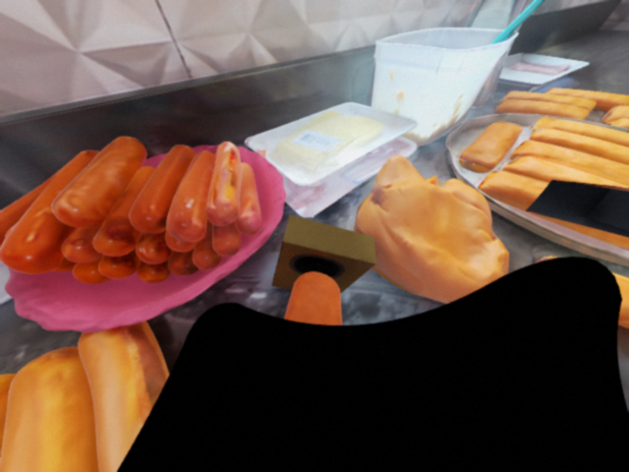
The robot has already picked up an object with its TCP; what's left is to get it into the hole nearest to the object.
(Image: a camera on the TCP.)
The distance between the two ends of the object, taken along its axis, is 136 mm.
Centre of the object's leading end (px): (317, 274)
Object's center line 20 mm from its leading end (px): (313, 311)
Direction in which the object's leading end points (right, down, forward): [0.09, -0.78, 0.62]
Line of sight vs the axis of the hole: 62°
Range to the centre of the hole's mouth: 11.5 cm
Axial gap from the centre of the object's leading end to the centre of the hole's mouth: 7.6 mm
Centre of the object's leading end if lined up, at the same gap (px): (315, 279)
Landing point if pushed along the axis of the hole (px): (318, 262)
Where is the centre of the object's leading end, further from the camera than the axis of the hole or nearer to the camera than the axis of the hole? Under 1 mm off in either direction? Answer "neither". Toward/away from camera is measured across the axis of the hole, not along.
Nearer
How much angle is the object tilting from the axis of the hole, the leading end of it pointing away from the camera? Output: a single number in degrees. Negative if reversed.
1
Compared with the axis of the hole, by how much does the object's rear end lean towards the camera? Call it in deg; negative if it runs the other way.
1
